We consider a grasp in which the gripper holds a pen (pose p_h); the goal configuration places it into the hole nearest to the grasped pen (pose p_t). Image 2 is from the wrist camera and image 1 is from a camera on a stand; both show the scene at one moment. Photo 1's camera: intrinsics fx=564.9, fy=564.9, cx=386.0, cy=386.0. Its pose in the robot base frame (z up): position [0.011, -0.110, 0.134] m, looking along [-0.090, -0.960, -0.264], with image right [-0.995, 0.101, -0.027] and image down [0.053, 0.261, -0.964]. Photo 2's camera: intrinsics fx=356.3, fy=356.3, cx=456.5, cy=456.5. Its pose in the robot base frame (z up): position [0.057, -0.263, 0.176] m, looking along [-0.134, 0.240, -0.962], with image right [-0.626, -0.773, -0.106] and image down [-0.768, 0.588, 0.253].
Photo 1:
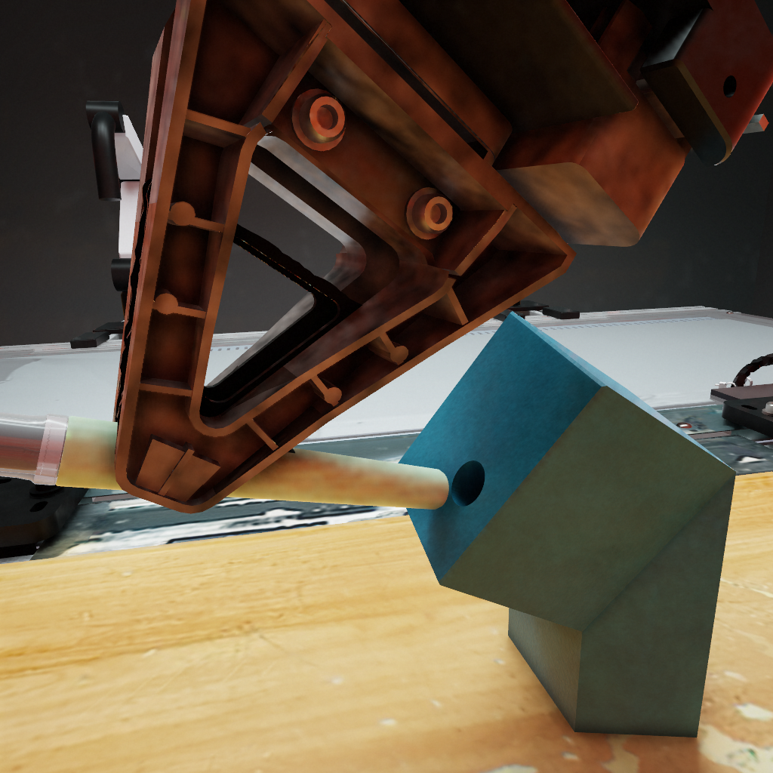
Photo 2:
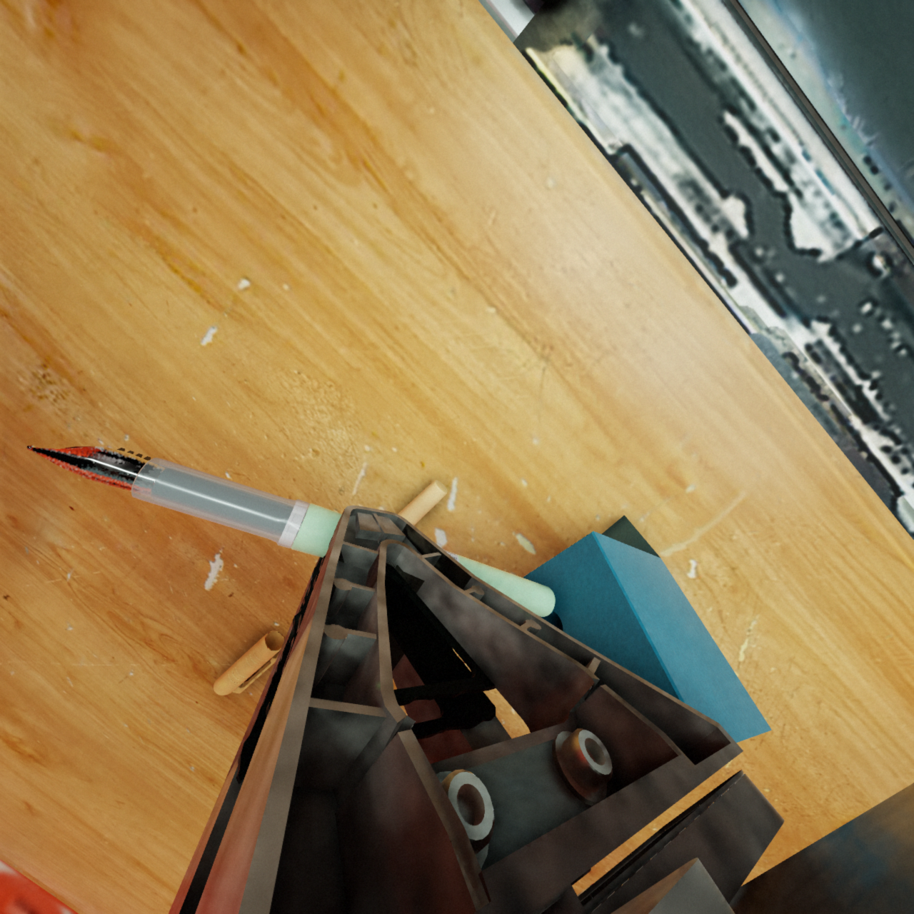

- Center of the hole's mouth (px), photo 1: (467, 483)
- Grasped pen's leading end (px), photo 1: (438, 489)
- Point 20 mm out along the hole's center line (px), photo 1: (399, 452)
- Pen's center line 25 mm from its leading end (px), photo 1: (345, 479)
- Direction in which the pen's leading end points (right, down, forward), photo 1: [0.84, 0.18, 0.51]
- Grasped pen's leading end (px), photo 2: (546, 602)
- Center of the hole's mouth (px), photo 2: (548, 628)
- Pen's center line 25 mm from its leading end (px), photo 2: (481, 582)
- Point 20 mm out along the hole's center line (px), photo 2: (505, 623)
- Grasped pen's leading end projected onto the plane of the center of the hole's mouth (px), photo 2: (550, 602)
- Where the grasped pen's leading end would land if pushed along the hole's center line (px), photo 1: (445, 492)

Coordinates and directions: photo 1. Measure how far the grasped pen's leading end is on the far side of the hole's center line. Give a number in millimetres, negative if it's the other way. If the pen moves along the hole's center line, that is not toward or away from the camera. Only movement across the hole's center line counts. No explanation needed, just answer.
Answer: +6.4

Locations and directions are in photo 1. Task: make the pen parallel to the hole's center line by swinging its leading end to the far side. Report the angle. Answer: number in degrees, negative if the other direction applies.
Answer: -2

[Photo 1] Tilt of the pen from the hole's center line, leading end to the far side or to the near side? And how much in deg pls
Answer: Far side, 2 degrees

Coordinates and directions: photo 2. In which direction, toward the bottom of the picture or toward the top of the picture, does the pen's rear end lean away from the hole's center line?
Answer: Up

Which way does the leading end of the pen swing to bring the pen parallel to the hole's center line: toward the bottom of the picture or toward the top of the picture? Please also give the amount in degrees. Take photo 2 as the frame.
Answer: Up, 6 degrees

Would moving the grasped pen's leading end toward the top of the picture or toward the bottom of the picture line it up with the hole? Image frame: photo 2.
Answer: Down
